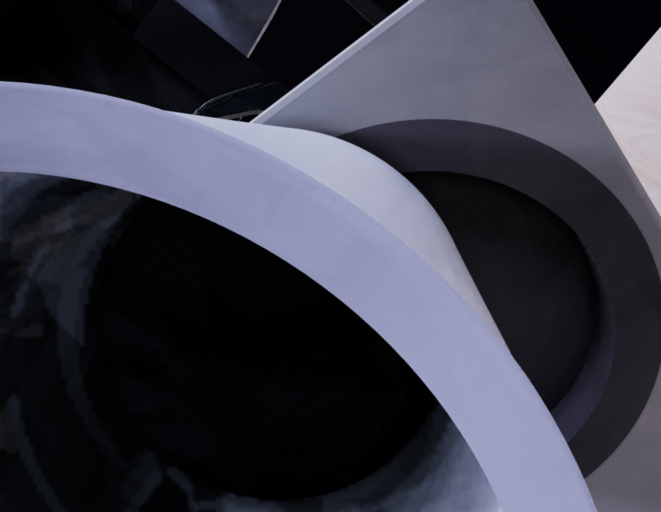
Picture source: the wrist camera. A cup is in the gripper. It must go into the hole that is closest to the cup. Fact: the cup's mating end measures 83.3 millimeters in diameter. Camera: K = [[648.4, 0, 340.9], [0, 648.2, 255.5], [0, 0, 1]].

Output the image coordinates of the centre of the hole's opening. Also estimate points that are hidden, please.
(423, 352)
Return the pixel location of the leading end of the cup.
(276, 323)
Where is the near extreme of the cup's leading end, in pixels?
(293, 128)
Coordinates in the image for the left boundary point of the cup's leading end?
(91, 301)
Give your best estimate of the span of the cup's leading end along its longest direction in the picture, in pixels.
385 px
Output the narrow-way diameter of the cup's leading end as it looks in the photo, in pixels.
364 px
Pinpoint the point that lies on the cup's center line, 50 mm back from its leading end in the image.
(207, 422)
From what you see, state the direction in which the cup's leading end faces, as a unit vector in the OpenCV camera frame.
[0.10, -0.18, 0.98]
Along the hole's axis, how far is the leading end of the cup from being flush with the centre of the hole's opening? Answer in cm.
1.07 cm
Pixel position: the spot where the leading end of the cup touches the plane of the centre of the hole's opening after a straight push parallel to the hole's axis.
(284, 301)
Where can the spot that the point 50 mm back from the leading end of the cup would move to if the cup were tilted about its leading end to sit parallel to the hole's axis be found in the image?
(222, 485)
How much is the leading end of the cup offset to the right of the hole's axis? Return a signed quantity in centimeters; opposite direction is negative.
-3.35
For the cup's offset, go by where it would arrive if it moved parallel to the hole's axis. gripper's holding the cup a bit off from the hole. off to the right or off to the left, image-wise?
to the left
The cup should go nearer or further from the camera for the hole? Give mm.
Further, 9.5 mm.
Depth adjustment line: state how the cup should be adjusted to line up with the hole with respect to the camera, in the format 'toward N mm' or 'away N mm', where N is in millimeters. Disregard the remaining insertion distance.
away 9.5 mm
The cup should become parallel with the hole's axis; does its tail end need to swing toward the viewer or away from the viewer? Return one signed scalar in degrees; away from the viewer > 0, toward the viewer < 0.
12
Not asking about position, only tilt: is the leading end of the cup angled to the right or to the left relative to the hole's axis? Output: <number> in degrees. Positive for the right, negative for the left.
3
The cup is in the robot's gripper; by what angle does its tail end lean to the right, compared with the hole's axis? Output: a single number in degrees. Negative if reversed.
-3
